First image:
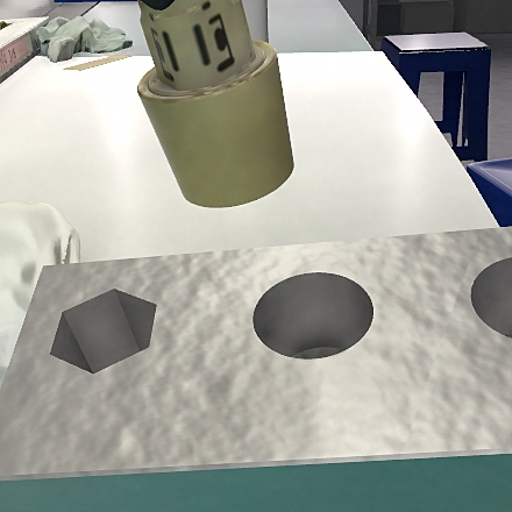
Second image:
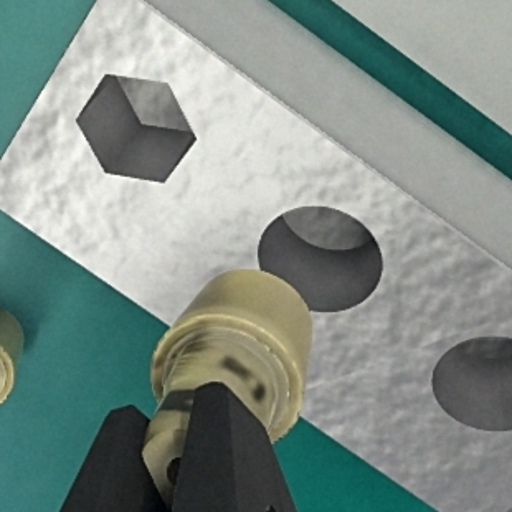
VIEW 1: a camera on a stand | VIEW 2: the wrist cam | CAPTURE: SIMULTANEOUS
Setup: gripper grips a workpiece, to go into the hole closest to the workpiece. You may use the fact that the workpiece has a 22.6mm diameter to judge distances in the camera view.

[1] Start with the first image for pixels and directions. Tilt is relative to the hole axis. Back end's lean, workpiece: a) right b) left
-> b

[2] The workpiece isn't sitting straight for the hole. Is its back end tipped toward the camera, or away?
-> Away

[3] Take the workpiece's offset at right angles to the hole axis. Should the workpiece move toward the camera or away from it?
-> toward

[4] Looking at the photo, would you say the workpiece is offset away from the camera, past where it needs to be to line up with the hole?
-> Yes

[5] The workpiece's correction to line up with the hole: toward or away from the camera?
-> Toward

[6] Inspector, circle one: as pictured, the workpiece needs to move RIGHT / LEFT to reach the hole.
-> Right

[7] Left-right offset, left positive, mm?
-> 9.5 mm
